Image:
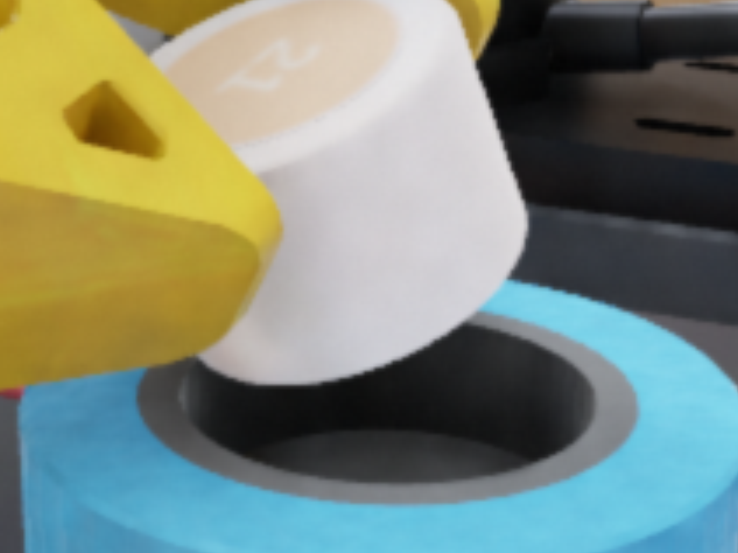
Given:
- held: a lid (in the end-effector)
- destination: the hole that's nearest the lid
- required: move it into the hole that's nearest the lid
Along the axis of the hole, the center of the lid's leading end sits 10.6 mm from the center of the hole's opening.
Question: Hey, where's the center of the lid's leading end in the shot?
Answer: (355, 269)
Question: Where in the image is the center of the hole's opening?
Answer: (389, 391)
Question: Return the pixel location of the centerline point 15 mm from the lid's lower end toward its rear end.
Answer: (289, 111)
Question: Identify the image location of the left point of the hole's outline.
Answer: (180, 386)
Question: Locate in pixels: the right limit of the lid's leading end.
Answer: (528, 222)
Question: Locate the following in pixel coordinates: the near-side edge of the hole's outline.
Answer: (389, 484)
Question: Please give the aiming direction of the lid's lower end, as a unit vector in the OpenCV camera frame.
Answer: [0.29, 0.77, 0.57]
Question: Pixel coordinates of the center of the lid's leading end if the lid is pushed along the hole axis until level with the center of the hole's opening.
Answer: (352, 392)
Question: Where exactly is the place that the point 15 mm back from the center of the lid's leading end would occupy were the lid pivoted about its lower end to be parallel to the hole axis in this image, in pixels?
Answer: (359, 84)
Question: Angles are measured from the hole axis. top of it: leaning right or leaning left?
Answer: left
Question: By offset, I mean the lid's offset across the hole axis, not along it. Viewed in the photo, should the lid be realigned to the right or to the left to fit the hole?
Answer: Right
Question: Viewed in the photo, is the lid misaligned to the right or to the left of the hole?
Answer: Left
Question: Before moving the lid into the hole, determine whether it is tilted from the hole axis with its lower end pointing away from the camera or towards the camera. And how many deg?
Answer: away, 15°
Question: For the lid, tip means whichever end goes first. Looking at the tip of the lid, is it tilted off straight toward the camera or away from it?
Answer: Away
